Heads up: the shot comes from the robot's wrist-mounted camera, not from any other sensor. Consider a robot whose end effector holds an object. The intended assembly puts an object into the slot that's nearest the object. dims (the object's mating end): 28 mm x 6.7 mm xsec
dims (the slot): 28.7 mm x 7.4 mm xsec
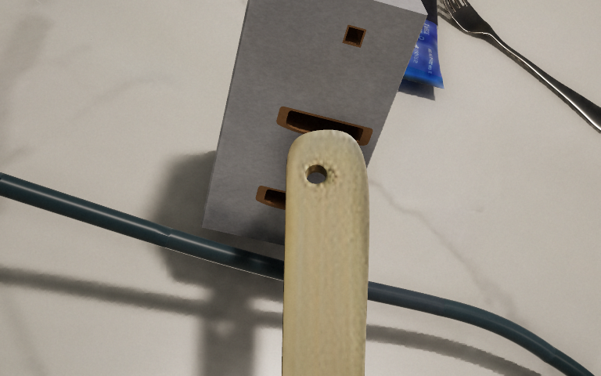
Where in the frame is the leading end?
(325,133)
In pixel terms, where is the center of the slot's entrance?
(324,128)
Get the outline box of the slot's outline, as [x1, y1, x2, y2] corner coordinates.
[286, 111, 362, 142]
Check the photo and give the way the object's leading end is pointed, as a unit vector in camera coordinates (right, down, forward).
[0.01, -0.90, 0.44]
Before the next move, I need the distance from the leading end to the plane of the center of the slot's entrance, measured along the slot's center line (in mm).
8
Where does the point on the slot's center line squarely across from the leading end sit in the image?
(324,139)
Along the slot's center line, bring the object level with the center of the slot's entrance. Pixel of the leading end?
(325,122)
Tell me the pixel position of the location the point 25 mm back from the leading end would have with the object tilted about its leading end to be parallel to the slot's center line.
(326,171)
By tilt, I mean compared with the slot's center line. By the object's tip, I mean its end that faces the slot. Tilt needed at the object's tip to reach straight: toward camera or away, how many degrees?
Away, 30°
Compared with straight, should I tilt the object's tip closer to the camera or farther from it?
Farther from the camera.
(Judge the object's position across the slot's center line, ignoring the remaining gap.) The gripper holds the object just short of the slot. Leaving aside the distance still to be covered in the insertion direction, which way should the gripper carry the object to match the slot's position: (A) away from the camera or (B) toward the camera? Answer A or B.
A
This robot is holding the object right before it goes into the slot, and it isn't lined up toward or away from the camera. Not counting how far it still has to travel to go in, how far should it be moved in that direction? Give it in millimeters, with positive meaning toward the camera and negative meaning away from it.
-2 mm
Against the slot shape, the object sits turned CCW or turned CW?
CCW
